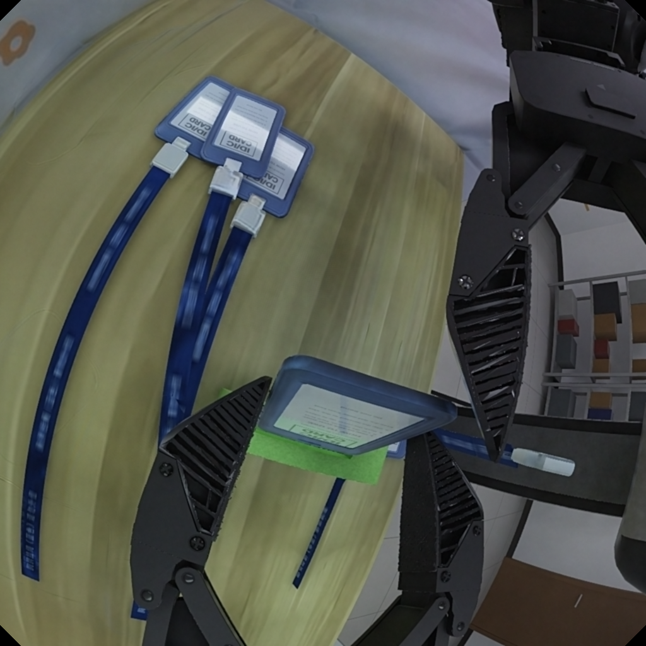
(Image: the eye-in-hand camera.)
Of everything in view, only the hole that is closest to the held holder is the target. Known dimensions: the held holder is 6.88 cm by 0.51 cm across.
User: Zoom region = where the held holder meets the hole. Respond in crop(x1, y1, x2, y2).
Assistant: crop(200, 350, 490, 640)
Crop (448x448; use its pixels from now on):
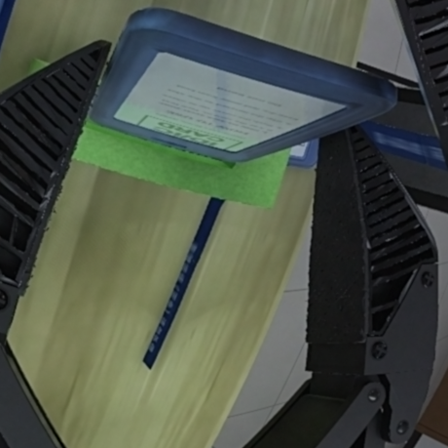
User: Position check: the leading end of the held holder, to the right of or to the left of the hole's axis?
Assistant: Right
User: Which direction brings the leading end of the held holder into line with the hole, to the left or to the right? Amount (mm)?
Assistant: 2.5 mm left
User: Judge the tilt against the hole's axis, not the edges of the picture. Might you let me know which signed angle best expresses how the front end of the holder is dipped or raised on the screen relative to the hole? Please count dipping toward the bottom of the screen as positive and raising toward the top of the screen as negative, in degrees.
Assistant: +18.8°
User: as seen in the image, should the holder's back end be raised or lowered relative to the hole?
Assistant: it should be lowered.
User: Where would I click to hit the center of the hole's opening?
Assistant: (158, 137)
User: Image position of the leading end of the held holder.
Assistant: (165, 139)
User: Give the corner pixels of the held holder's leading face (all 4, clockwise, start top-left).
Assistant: (98, 112), (232, 151), (230, 162), (94, 124)
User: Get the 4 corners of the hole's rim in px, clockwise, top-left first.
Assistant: (78, 98), (240, 147), (233, 169), (70, 122)
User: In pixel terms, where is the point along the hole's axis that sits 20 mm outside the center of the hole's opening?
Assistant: (165, 145)
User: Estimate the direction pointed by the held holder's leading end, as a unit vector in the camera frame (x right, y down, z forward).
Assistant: [-0.28, 0.50, 0.82]
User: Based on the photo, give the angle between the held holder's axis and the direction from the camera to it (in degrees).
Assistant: 16.3
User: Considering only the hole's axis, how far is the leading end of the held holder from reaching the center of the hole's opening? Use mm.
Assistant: Hard to tell from nearly end-on: about 0 to 15 mm. A look from the side would settle it.
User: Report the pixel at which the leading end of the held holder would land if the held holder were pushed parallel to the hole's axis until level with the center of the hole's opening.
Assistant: (163, 137)
